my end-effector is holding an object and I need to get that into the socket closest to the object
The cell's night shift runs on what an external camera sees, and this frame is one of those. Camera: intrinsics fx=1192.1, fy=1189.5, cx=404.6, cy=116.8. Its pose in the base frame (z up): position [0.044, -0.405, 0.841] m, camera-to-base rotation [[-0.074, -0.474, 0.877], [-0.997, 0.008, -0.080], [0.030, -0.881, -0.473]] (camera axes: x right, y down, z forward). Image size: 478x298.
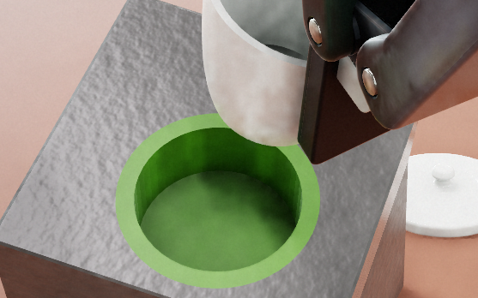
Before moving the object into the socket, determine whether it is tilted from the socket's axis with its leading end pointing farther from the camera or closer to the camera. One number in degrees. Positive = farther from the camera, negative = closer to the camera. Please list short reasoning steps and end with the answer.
Leading end at (270, 100)
30 mm back along its center line: (301, 11)
If it were straight, that would be at (275, 19)
The difference has a component of 11.0 px farther from the camera
At about 3.71 px/mm, that's 11.0 / 3.71 = 3.0 mm
Its rear end leans asin(3.0 / 30) = 6° that way, so its leading end points closer to the camera
Answer: -6
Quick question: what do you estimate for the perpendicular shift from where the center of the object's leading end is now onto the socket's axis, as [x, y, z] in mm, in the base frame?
[-4.4, 11.2, -1.4]
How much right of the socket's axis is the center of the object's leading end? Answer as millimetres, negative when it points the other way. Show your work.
Leading end at (270, 100), socket at (219, 196)
Gap along the axis ≈ 36.5 mm
Pushed straight in, it lands at (264, 182)
Its miss has a component of 44.9 px right
Scale that way ≈ 3.99 px/mm
Offset = 44.9 / 3.99 = 11.3 mm
Answer: 11.3
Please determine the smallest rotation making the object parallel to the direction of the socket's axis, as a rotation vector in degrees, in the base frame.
[-9, -6, -5]
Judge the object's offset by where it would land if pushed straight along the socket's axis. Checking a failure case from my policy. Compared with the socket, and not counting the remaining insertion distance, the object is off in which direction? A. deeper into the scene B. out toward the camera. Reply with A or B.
A
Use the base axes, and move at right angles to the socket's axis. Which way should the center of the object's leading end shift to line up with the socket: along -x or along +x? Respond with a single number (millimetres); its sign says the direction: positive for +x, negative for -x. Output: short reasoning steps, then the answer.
Move right ≈ -11.2 mm, along [0.03, -1.00, -0.07]
Move farther from the camera ≈ -4.6 mm, along [0.89, -0.01, 0.46]
x: -11.2 × 0.03 + -4.6 × 0.89 = -4.4 mm
Answer: -4.4
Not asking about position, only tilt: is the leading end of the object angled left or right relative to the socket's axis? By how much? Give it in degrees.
left, 10°
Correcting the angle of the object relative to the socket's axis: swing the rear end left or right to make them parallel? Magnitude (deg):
left, 10°
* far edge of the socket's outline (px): (222, 127)
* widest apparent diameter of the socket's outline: 168 px
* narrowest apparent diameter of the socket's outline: 143 px
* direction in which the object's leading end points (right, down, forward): [-0.30, 0.62, 0.72]
